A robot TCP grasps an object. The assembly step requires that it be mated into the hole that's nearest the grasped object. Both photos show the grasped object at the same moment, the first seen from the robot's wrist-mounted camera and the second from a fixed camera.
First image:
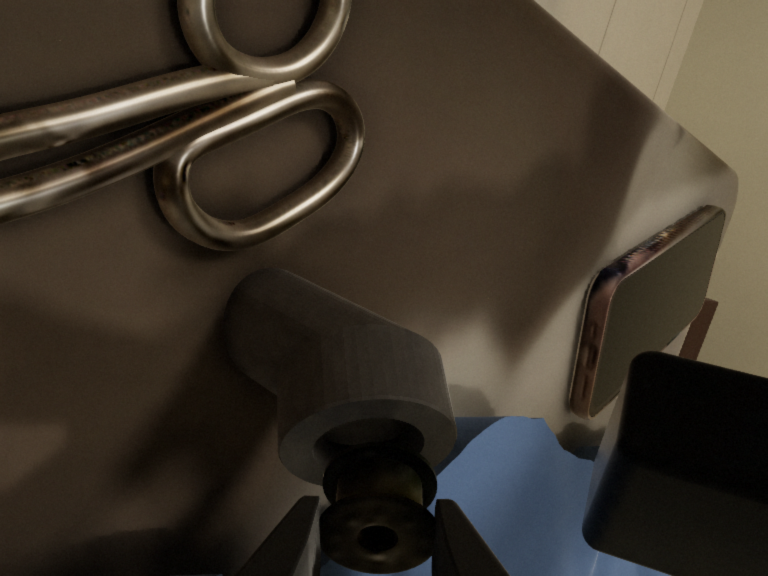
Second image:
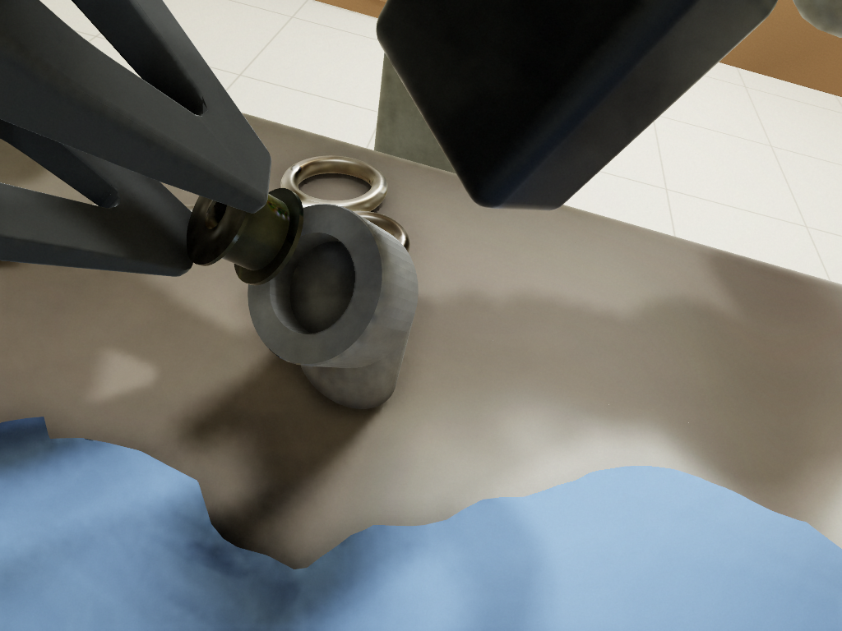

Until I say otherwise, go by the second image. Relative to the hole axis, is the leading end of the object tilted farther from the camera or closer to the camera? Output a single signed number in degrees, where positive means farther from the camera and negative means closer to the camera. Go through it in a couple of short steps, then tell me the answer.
Leading end at [269, 237]
10 mm back along its center line: [224, 215]
If it were straight, that would be at [231, 222]
The difference has a component of 10.8 px farther from the camera
At about 3.96 px/mm, that's 10.8 / 3.96 = 2.7 mm
Its back end leans asin(2.7 / 10) = 16° that way, so its leading end points closer to the camera
Final answer: -16
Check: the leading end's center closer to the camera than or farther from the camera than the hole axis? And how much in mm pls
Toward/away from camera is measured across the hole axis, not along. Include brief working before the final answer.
The second image: leading end at [269, 237], hole at [310, 282]
The first image: leading end at [379, 482], hole at [368, 448]
Let g be the gap along the axis, d the offset away from the second image's camera, and s the offset downward in the second image
s ≈ -6.0 mm
In the second image it looks 10.3 mm out along the axis: 0.62 g + 0.79 d + 0.04 s = 10.3
In the first image it looks 6.1 mm out along the axis: 0.88 g - 0.36 d + 0.32 s = 6.1
Solving: g = 11.0 mm, d = 4.7 mm
Final answer: 4.7 mm farther
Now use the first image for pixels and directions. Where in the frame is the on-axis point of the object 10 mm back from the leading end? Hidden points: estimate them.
[377, 529]
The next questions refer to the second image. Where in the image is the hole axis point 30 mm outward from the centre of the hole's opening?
[197, 247]
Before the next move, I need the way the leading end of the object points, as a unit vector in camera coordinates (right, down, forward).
[0.59, 0.28, 0.75]
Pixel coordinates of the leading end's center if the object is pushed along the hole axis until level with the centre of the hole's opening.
[303, 250]
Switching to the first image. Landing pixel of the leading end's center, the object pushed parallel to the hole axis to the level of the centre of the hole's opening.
[373, 427]
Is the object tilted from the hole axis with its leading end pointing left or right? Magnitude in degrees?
7° right
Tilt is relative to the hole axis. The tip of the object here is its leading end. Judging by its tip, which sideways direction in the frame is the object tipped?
Right
